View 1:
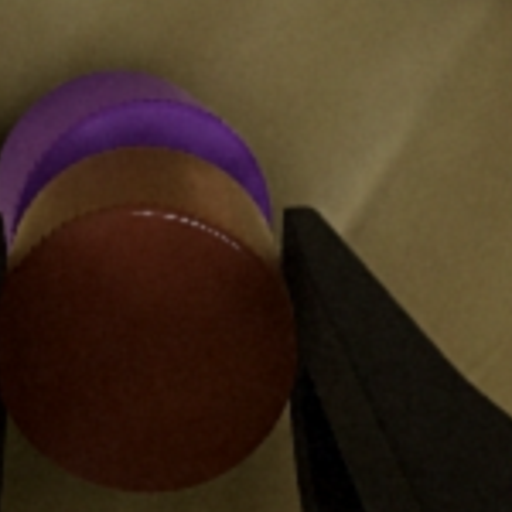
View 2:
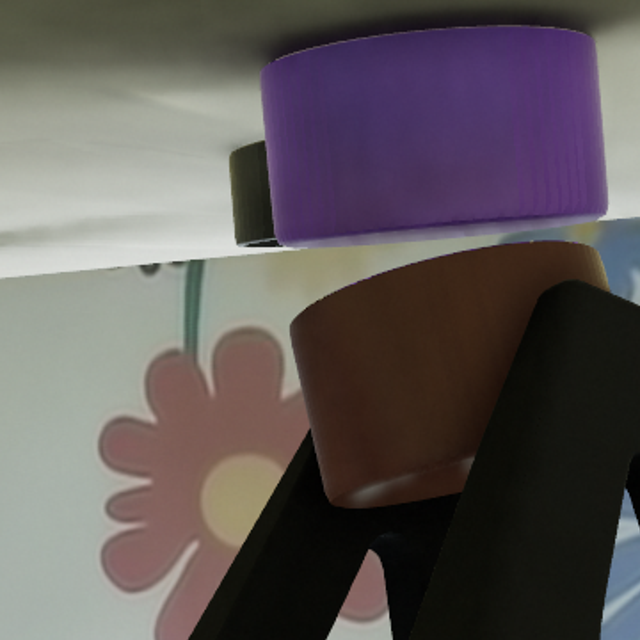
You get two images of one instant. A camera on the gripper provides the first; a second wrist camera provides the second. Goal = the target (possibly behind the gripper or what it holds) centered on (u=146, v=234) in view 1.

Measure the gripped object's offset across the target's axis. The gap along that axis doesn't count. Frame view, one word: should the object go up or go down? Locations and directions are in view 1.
up
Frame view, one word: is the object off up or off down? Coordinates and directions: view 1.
down
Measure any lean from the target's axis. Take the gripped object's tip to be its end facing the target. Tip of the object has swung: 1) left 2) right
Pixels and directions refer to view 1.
2
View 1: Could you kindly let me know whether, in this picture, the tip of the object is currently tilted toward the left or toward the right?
The tip is tilted toward the right.
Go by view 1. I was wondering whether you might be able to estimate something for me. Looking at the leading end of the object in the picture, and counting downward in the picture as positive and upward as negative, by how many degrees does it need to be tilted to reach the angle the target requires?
+3°
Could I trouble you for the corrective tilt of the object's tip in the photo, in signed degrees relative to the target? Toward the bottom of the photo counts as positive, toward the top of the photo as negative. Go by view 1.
+3°
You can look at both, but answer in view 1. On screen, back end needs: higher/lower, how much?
Higher, 3°
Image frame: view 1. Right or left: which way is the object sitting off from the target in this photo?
left
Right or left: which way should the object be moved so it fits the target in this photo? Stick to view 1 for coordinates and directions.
right
